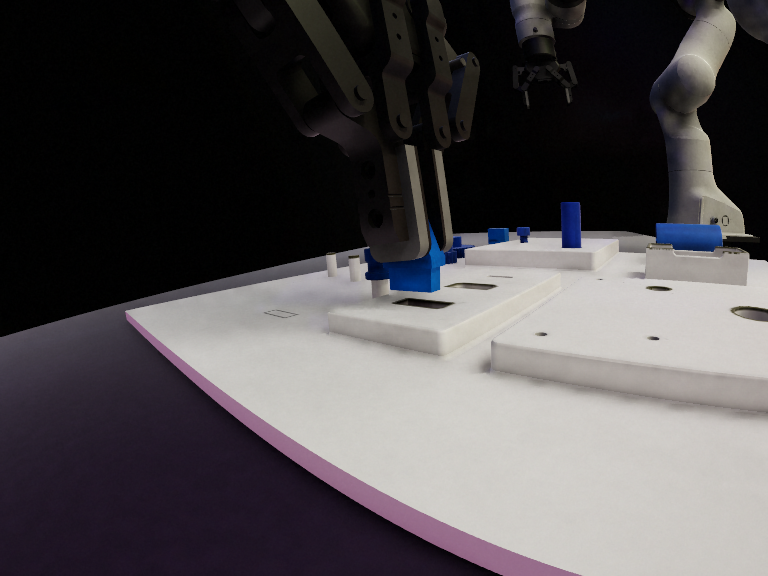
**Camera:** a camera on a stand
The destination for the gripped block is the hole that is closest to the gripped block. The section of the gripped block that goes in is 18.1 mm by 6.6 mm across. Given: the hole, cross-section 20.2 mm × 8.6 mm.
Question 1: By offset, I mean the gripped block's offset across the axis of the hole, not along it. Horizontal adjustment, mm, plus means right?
2.4 mm
